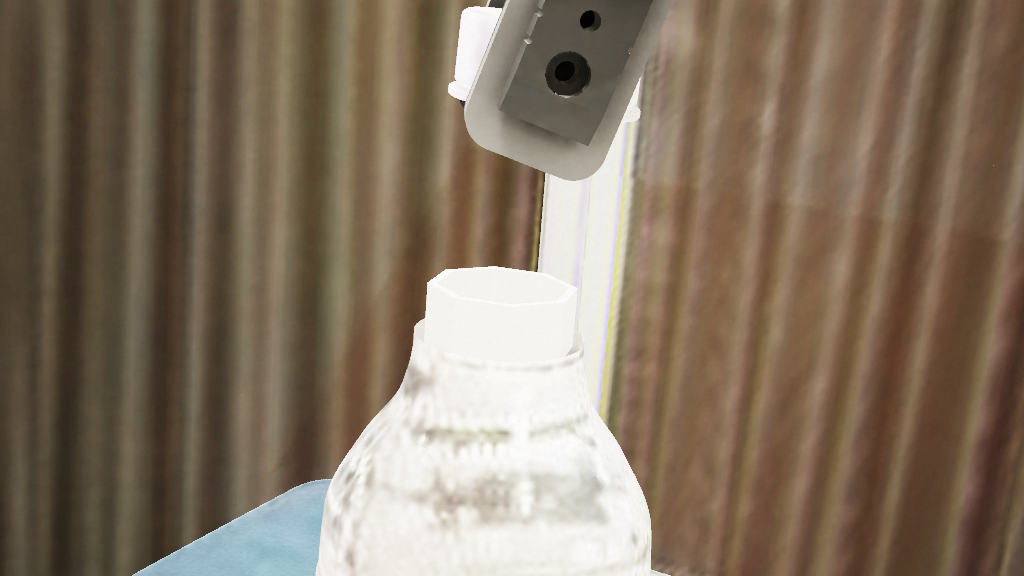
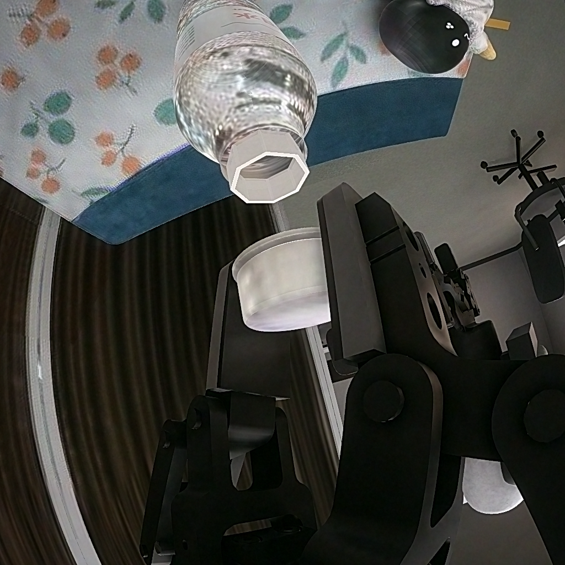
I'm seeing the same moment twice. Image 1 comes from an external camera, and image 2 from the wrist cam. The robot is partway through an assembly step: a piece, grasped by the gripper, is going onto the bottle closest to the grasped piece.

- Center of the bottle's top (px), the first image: [503, 285]
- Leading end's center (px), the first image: [543, 105]
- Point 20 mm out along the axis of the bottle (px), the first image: [512, 170]
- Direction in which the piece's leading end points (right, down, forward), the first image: [-0.13, 0.96, 0.25]
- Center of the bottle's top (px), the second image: [270, 180]
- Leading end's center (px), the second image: [295, 262]
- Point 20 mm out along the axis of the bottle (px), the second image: [285, 232]
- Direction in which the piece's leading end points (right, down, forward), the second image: [-0.19, -0.91, 0.36]
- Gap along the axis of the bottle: 31.6 mm
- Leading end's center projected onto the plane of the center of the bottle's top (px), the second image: [268, 169]
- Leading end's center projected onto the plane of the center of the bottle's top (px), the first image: [528, 291]
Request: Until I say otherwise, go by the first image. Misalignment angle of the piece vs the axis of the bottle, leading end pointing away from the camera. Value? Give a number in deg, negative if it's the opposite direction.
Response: -1.1
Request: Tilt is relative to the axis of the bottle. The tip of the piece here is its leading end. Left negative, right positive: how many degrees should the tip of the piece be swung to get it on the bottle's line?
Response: 3.2°
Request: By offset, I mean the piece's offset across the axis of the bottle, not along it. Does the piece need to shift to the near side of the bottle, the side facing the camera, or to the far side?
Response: far
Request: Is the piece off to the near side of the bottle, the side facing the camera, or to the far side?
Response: near
